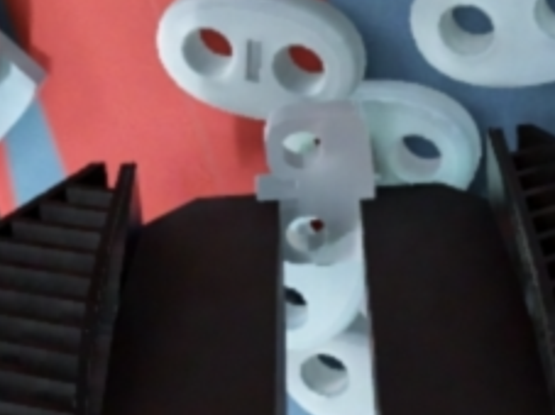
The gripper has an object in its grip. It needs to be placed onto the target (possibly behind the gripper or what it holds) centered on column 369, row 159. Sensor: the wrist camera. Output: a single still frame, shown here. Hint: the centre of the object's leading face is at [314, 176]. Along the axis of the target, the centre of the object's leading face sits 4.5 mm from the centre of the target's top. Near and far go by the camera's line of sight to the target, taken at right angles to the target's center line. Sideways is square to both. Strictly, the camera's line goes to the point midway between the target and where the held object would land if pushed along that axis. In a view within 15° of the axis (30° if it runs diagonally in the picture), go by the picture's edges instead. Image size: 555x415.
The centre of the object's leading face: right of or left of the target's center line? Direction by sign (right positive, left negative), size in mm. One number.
-4
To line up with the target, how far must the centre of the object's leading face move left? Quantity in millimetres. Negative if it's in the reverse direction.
-4
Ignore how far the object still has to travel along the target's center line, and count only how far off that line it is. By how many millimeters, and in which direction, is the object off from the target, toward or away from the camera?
2 mm away from the camera
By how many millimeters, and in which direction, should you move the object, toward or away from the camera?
2 mm toward the camera
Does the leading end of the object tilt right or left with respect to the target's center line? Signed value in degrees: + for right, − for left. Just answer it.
-17
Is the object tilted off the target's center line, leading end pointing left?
yes
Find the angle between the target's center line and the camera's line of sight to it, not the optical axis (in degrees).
34°
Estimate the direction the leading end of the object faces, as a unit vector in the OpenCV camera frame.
[-0.07, -0.42, 0.91]
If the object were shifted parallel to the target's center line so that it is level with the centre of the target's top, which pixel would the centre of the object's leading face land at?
[327, 154]
